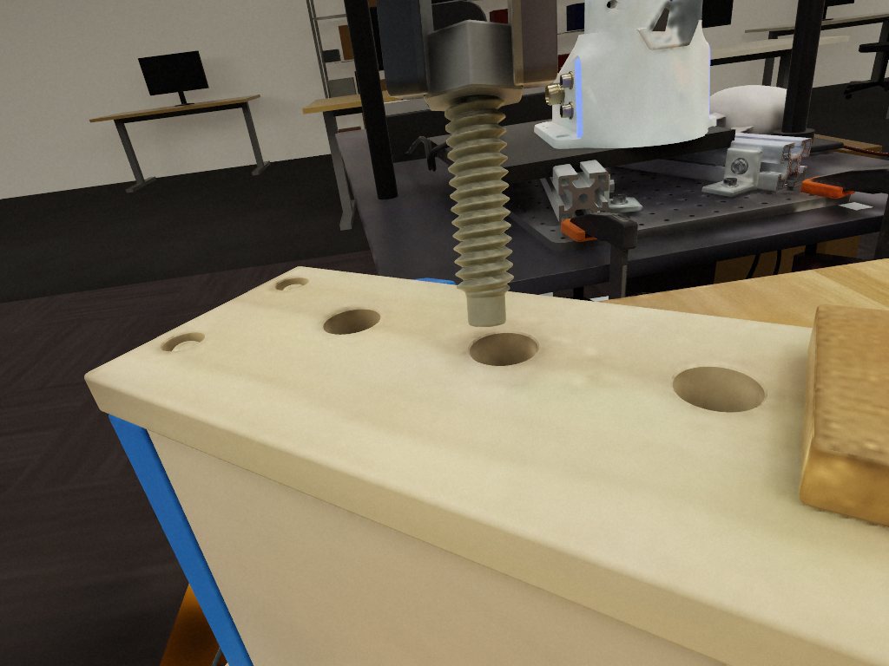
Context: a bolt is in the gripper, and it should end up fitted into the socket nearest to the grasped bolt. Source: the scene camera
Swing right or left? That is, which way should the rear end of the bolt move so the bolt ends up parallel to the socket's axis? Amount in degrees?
Left, 1°
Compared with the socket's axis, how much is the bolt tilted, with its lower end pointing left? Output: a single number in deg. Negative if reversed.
+1
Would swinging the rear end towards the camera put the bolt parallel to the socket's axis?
Yes
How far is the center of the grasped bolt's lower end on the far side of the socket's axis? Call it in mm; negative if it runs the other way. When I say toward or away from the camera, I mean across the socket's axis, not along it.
-4
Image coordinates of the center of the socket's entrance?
(503, 347)
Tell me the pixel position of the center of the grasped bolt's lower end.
(487, 324)
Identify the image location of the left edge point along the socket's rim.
(468, 350)
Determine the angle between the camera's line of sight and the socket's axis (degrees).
61°
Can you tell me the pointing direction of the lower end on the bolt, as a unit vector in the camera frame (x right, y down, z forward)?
[0.07, 0.98, 0.17]
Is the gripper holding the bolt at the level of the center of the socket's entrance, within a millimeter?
No
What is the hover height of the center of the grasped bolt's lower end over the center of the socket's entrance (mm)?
8 mm
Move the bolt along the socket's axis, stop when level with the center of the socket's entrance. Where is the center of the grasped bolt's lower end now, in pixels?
(490, 358)
